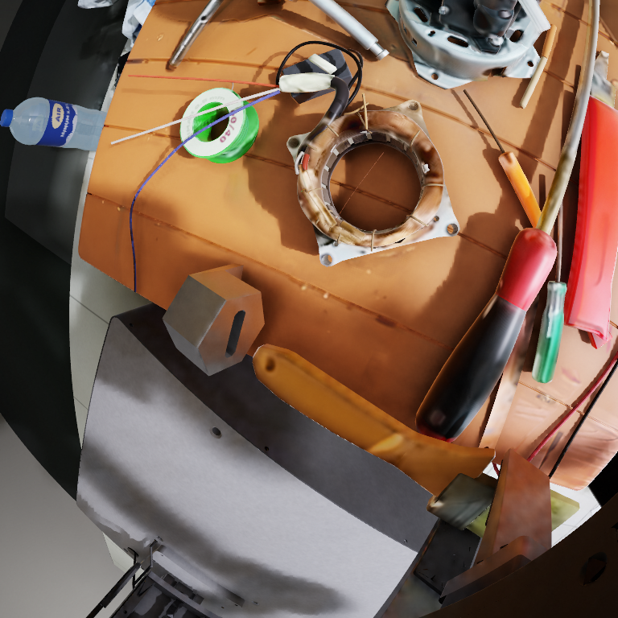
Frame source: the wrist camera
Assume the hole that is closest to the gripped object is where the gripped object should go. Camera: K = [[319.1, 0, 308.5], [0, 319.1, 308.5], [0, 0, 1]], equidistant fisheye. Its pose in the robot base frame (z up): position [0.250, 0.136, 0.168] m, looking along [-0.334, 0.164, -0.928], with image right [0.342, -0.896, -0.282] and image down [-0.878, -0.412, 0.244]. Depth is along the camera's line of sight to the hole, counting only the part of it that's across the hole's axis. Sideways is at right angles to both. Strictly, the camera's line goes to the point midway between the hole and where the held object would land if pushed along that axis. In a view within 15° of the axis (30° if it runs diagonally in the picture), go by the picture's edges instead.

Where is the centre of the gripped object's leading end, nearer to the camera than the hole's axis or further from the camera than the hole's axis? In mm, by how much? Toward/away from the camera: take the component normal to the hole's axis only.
Further, 13.0 mm
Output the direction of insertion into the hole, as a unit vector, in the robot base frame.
[0.00, 0.97, -0.23]
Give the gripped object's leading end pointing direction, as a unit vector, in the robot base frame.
[0.01, 0.97, -0.23]
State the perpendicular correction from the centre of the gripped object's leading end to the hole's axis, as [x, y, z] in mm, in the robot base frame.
[8.9, 2.2, 9.5]
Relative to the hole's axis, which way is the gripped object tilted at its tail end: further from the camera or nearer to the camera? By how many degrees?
0°
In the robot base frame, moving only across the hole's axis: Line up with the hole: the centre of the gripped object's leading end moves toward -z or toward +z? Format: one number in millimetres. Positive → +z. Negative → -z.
9.5
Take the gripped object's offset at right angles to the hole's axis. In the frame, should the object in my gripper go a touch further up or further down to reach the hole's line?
up
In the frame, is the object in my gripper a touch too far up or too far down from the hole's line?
down
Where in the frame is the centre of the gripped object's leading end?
(255, 353)
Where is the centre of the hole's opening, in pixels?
(234, 334)
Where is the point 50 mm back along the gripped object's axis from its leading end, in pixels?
(336, 409)
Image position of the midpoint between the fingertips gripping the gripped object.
(492, 500)
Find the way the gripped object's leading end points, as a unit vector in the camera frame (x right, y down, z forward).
[-0.80, -0.47, 0.37]
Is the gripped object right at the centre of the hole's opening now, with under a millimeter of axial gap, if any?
No
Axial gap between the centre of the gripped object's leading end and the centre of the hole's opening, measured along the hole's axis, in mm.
8.7 mm
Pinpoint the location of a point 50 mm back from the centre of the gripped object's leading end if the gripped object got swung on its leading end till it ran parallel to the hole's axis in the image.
(337, 408)
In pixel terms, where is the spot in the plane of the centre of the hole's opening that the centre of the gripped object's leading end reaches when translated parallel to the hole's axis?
(243, 345)
